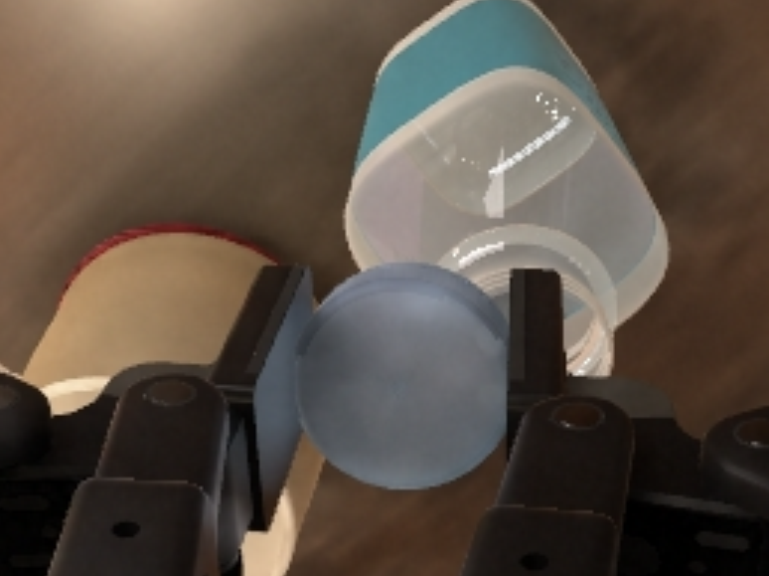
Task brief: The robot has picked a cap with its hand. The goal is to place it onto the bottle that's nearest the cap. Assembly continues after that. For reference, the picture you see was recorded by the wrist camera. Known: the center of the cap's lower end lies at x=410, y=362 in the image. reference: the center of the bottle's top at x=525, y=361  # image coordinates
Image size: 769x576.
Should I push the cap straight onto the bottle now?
No. Tilt the cap's tail end 2.2° to the right and 15.9° away from the viewer, pivoting on its leading end. Move the cap 0.0170 m to the right and 0.0033 m away from the viewer. Then guide it straight on.
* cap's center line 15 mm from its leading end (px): x=401, y=387
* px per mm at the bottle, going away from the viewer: 5.6
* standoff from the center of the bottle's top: 0.0051 m
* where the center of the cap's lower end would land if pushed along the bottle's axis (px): x=411, y=346
